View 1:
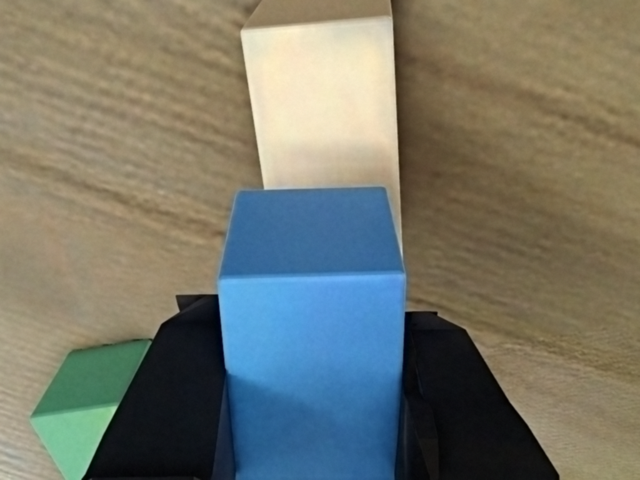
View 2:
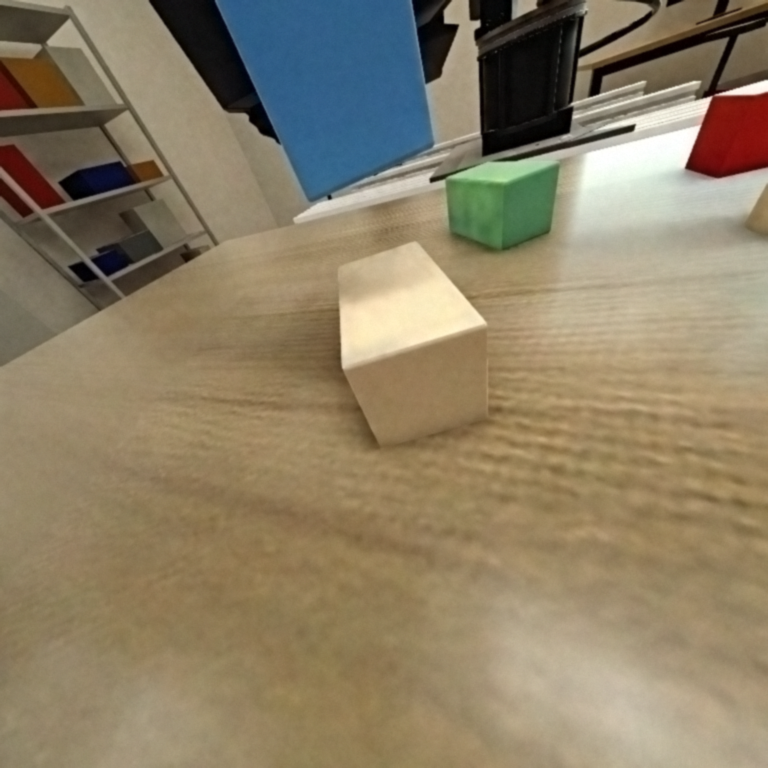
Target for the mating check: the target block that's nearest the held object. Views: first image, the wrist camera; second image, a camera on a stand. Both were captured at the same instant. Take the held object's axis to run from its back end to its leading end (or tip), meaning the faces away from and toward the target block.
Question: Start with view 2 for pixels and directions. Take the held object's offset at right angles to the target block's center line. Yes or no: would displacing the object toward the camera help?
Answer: Yes
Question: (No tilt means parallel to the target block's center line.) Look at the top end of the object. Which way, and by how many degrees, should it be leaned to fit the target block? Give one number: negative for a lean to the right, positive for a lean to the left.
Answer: -5°
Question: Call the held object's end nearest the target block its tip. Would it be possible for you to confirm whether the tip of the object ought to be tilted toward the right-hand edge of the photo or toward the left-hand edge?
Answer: It ought to be tilted toward the left-hand edge.
